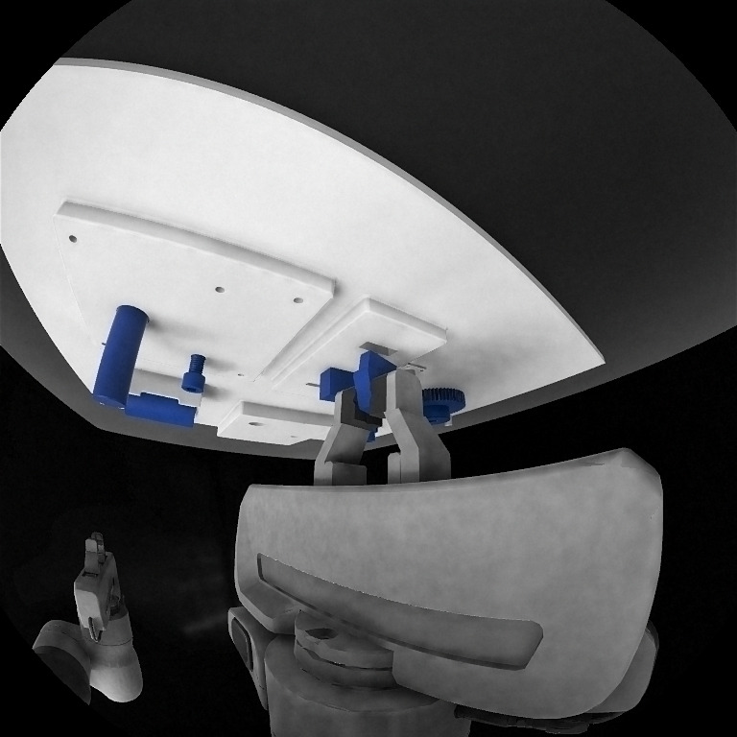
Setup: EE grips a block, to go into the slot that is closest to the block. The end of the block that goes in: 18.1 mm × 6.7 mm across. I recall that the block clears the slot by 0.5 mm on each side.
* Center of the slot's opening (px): [378, 349]
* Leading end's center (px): [379, 360]
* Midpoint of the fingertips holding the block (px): [376, 381]
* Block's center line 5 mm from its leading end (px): [378, 369]
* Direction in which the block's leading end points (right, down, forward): [0.10, -0.86, 0.49]
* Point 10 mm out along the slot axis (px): [379, 368]
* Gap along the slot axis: 7.6 mm
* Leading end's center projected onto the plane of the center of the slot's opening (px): [378, 346]
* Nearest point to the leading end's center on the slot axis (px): [379, 363]

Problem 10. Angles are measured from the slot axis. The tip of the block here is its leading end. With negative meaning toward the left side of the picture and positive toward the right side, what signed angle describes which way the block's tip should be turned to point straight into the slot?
-7°

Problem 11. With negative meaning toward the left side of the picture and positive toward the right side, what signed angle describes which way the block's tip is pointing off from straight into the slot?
+7°

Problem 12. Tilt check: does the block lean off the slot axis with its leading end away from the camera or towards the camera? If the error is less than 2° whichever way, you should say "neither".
Away

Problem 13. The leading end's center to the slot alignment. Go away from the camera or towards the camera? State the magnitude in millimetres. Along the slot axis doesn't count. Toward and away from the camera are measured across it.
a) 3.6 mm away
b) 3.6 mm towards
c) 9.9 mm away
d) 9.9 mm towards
a

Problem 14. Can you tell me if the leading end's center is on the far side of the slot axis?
No

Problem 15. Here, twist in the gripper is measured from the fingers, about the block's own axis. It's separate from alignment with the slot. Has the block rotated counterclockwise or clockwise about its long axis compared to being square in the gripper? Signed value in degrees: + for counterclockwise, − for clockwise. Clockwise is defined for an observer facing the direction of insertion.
2
